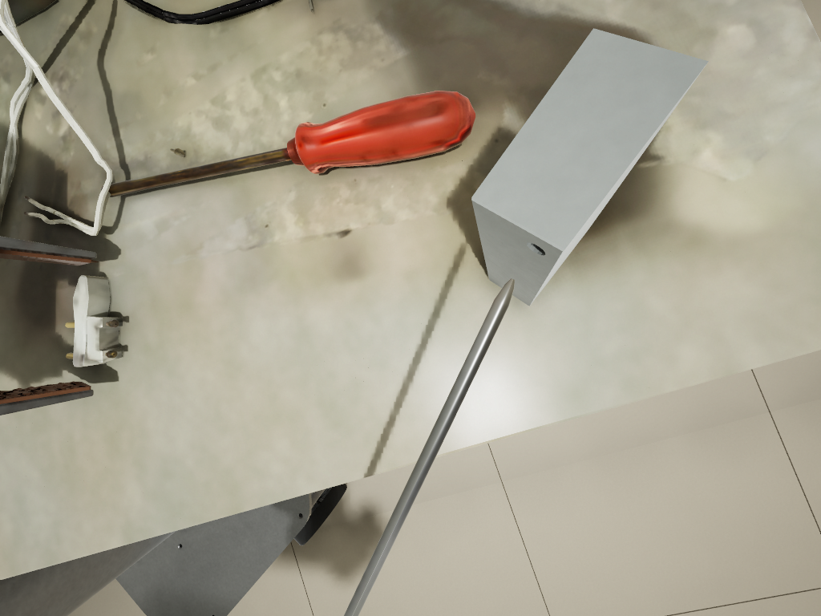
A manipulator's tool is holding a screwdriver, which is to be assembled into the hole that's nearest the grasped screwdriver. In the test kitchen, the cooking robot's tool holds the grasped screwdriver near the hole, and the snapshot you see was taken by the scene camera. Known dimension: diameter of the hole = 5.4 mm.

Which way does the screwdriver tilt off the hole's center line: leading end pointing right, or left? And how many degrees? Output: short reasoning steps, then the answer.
Leading end at (512, 279)
50 mm back along its center line: (434, 441)
If it were straight, that would be at (398, 431)
The difference has a component of 36.9 px right
At about 3.77 px/mm, that's 36.9 / 3.77 = 9.8 mm
Its back end leans asin(9.8 / 50) = 11° that way, so its leading end points left
So: 11 deg left
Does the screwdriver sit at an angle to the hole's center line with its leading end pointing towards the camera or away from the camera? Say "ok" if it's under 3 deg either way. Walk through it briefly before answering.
If it were straight, the screwdriver would be seen about 79° from end-on
It's seen about 87° from end-on
Its back end leans 87 - 79 = 8° away from the camera, so its leading end points towards the camera
So: towards
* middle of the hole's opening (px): (535, 249)
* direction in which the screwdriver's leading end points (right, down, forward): [0.38, -0.91, -0.18]
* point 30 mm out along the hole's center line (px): (464, 344)
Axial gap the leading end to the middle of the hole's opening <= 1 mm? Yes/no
no
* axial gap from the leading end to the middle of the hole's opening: 9.4 mm
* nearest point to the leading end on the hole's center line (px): (513, 279)
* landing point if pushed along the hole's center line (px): (535, 248)
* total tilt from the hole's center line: 14 deg
